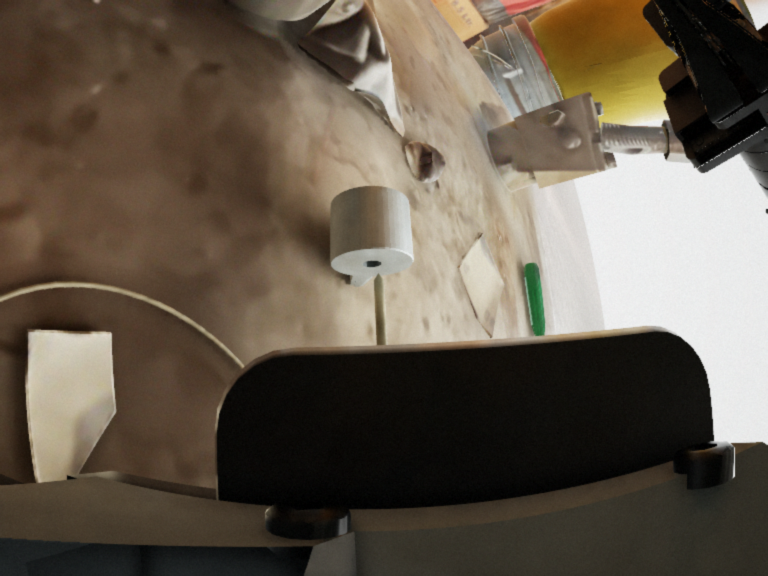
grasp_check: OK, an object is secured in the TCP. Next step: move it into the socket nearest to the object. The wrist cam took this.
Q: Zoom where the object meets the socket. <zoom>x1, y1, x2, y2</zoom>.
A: <zoom>320, 240, 420, 340</zoom>
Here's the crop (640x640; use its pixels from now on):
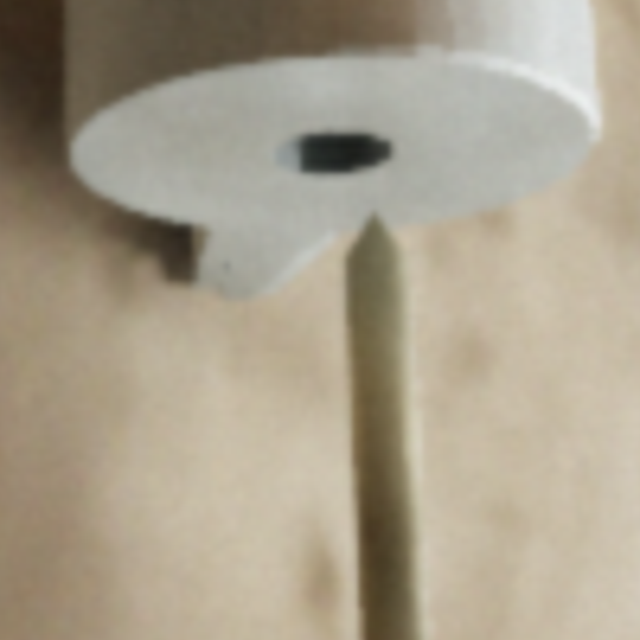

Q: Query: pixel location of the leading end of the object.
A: (374, 210)

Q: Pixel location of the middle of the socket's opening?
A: (332, 153)

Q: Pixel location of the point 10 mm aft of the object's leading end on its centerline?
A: (382, 376)

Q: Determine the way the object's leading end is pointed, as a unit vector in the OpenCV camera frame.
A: [-0.05, -0.96, 0.29]

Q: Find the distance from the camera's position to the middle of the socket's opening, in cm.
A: 14.4 cm

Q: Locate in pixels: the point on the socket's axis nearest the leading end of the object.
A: (335, 211)

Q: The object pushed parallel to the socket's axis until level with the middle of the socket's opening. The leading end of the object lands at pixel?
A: (372, 152)

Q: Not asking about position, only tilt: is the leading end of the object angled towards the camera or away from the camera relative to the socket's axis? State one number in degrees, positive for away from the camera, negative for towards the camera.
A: 1

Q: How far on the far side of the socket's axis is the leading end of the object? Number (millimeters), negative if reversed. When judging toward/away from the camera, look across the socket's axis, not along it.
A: 0
